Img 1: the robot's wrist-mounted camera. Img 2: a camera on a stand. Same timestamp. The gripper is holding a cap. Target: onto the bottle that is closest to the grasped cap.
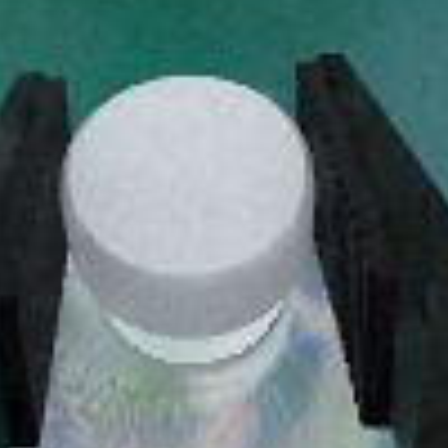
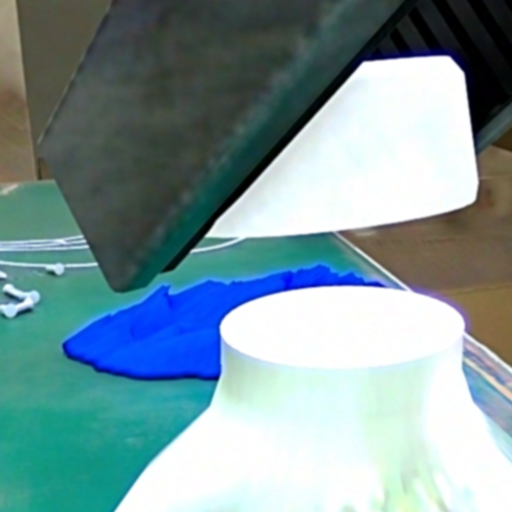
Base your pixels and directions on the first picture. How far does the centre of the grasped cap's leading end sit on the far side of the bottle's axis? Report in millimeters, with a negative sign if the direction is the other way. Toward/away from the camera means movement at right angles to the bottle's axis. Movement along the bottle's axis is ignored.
1.7

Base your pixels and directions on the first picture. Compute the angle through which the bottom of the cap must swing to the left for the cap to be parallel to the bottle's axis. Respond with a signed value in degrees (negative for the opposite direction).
-1

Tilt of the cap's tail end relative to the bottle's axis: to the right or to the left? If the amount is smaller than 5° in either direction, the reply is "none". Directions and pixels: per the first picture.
none

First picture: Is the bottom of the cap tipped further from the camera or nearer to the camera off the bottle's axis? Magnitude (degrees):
nearer, 9°

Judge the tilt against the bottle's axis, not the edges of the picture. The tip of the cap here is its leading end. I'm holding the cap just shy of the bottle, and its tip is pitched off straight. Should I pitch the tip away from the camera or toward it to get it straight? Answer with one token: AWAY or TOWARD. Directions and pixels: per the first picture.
AWAY
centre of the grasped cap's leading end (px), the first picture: (190, 232)
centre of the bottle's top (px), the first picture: (192, 272)
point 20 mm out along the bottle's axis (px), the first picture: (188, 227)
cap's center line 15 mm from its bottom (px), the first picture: (187, 177)
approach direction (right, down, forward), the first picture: [0.08, 0.51, 0.86]
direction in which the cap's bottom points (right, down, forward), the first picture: [0.07, 0.63, 0.77]
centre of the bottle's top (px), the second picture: (342, 322)
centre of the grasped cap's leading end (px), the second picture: (331, 212)
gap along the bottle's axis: 13.7 mm
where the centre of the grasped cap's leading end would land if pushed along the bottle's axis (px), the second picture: (333, 319)
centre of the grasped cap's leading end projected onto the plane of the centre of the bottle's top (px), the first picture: (193, 262)
